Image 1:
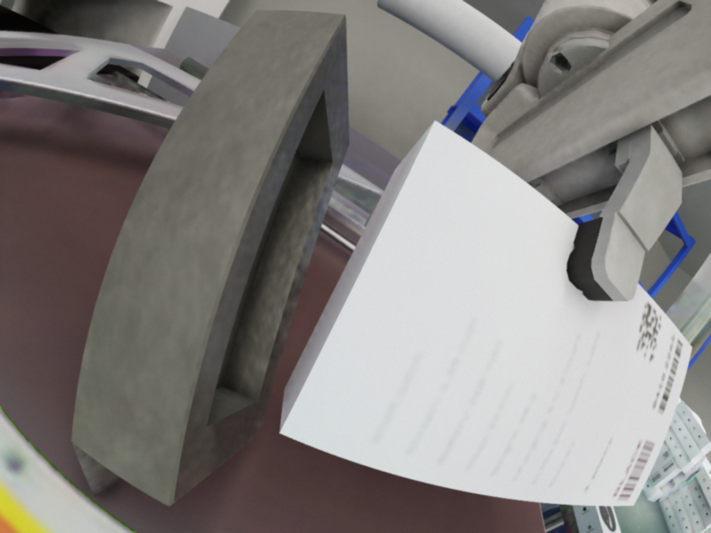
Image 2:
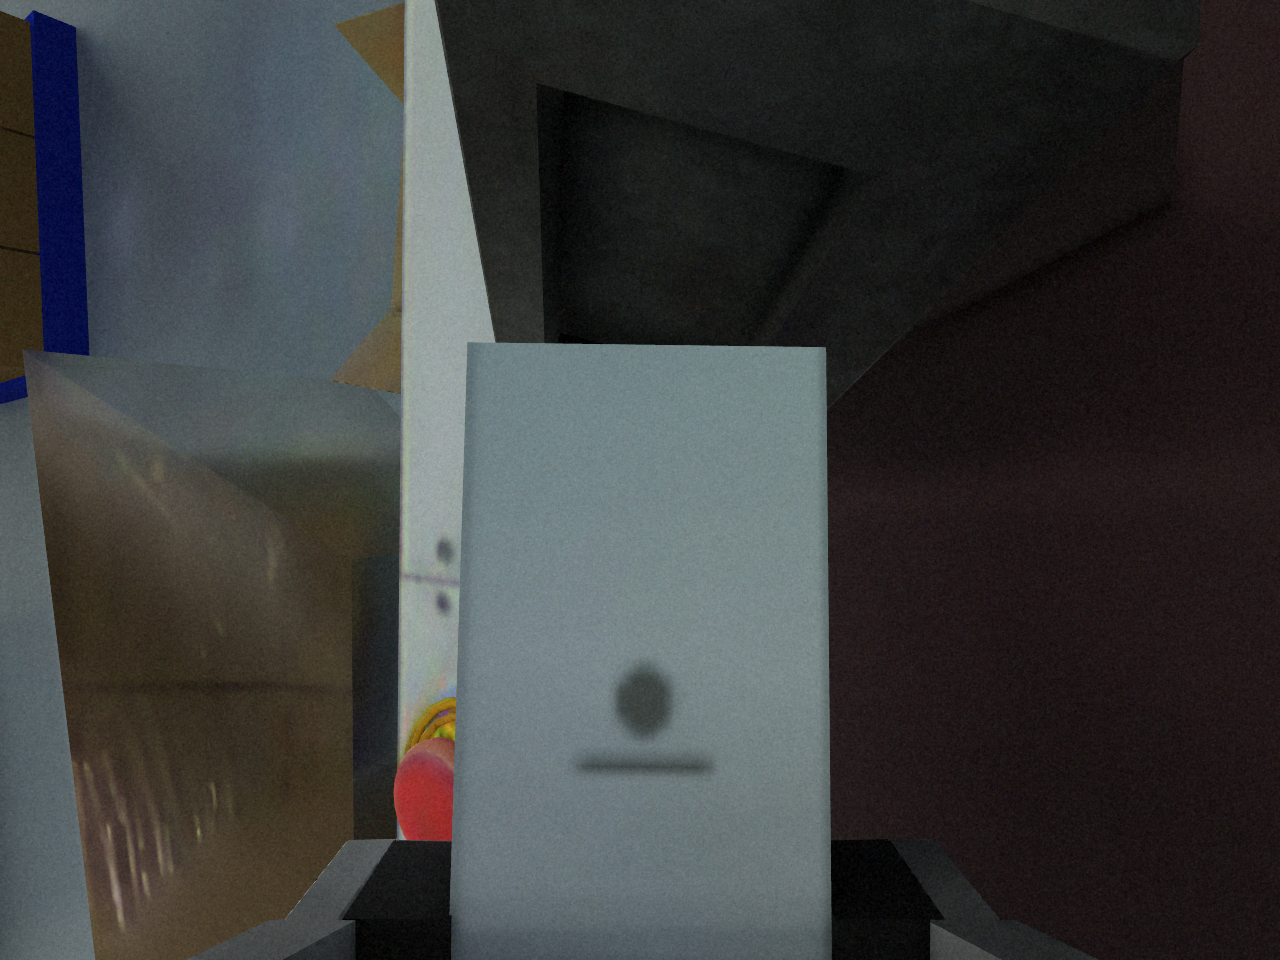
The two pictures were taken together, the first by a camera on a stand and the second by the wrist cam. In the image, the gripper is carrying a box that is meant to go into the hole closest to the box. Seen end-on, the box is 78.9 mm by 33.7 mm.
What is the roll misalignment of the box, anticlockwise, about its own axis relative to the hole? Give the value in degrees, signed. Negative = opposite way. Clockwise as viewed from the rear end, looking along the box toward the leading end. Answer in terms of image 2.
4.5

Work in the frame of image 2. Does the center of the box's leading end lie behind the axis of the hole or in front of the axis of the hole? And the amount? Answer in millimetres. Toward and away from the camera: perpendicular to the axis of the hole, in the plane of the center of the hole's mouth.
2.1 mm in front

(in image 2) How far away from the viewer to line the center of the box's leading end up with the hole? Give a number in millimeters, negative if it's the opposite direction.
2.1

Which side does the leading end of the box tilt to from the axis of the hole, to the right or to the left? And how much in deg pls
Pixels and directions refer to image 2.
12.9° left

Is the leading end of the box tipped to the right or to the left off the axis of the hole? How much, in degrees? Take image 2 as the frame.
12.9° left

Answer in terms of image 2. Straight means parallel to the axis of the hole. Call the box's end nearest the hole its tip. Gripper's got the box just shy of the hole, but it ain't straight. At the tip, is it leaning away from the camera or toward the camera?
Toward

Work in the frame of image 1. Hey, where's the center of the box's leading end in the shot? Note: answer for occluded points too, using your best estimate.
[351, 269]

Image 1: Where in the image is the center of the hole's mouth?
[282, 258]

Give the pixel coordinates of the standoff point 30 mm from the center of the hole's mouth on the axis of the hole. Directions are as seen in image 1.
[397, 289]

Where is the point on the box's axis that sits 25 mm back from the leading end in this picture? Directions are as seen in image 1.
[433, 312]

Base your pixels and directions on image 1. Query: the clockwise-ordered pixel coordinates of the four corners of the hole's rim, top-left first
[324, 89], [332, 163], [258, 400], [206, 426]

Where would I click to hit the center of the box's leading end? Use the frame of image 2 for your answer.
[642, 415]

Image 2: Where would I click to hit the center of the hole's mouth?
[657, 314]

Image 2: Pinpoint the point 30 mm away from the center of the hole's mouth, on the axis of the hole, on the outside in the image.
[612, 496]

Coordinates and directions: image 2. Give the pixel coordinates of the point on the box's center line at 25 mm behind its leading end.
[640, 588]

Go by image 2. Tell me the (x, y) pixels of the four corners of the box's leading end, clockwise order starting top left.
[467, 342], [826, 347], [724, 450], [554, 448]

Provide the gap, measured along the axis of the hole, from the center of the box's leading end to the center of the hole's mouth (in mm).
17.6

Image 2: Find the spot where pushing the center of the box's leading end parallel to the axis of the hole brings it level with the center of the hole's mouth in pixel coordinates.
[667, 310]

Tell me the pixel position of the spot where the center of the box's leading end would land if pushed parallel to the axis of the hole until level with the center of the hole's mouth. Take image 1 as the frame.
[285, 252]

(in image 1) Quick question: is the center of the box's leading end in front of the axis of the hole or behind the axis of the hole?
Behind

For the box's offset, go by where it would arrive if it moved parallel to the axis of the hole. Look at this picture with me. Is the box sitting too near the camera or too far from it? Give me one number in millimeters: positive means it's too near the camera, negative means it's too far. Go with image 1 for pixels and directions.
-1.8 mm

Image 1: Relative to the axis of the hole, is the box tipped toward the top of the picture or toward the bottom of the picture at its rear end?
Down
